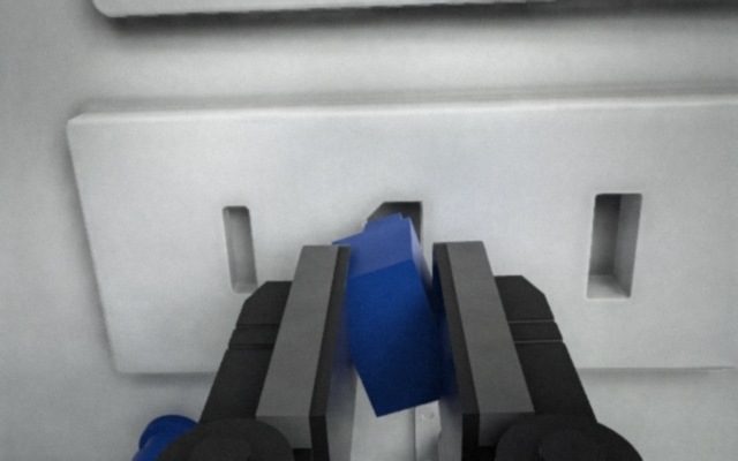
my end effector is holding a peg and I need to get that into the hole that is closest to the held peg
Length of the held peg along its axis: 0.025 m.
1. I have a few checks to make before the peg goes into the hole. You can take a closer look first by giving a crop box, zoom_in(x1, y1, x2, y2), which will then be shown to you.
zoom_in(290, 160, 540, 410)
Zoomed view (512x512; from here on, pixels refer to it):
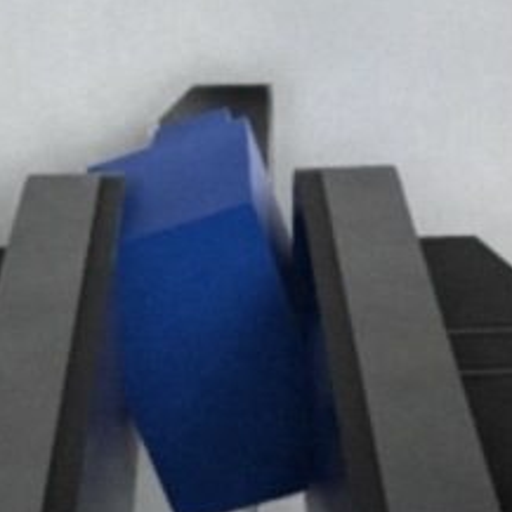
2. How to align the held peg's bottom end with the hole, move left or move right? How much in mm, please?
0 mm
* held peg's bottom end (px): (212, 212)
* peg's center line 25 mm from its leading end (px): (213, 368)
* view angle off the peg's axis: 24 degrees
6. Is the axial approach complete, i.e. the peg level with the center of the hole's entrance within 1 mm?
no
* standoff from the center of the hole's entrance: 5 mm
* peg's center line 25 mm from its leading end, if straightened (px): (208, 373)
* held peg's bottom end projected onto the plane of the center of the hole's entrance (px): (213, 188)
